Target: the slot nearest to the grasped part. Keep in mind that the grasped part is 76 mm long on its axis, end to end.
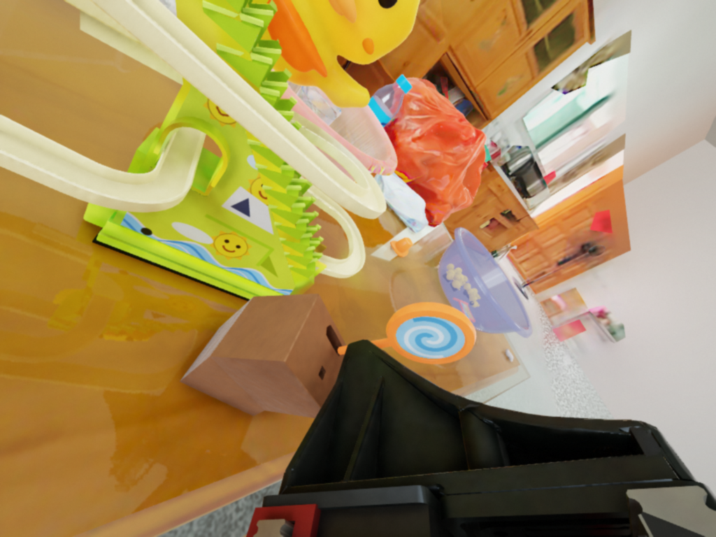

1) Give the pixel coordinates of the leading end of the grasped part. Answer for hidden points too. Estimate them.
[338, 351]

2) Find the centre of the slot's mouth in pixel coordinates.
[334, 340]

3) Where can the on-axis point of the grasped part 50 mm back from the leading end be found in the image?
[421, 336]

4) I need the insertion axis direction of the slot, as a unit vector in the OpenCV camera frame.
[-0.92, 0.07, 0.40]

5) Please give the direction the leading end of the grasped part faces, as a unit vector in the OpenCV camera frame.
[-0.85, 0.27, 0.44]

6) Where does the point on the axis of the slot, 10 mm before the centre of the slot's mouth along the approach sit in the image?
[350, 341]

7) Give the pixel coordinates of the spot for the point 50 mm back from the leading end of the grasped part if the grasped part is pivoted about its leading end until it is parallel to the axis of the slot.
[426, 355]

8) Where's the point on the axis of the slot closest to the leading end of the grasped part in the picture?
[338, 341]

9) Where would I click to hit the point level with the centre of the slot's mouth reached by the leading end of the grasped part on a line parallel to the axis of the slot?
[334, 350]

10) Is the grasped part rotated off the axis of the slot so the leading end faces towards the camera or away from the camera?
away

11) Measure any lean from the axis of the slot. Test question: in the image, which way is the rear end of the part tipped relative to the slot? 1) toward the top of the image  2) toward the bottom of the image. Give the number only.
1

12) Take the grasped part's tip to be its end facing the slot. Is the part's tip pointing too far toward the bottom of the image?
Yes
